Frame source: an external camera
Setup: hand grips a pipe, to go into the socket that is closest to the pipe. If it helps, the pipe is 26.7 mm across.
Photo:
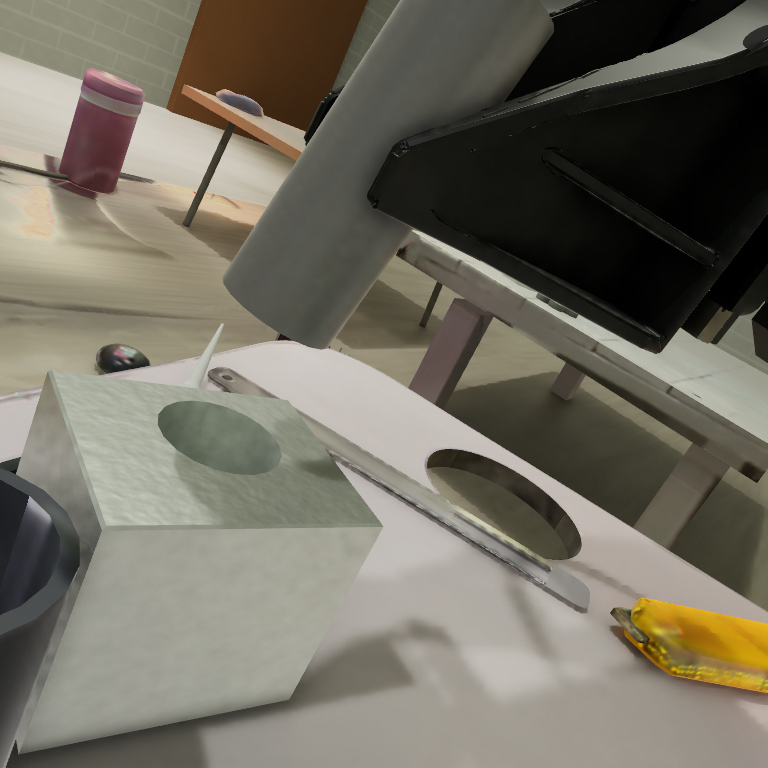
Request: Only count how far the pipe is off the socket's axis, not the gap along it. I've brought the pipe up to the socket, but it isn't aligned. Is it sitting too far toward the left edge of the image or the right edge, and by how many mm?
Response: The right edge, 0.6 mm
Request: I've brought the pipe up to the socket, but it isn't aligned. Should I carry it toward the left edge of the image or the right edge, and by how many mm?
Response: The left edge, 0.6 mm
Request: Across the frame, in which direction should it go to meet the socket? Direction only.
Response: left
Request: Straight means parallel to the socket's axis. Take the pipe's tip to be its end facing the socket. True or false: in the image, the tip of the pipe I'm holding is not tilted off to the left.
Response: False
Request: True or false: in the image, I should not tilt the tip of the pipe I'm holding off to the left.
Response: True
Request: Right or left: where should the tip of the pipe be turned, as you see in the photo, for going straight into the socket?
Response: right
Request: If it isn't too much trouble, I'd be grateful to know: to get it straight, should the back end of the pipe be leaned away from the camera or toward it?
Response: Toward
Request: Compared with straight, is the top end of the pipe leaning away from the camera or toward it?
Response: Away
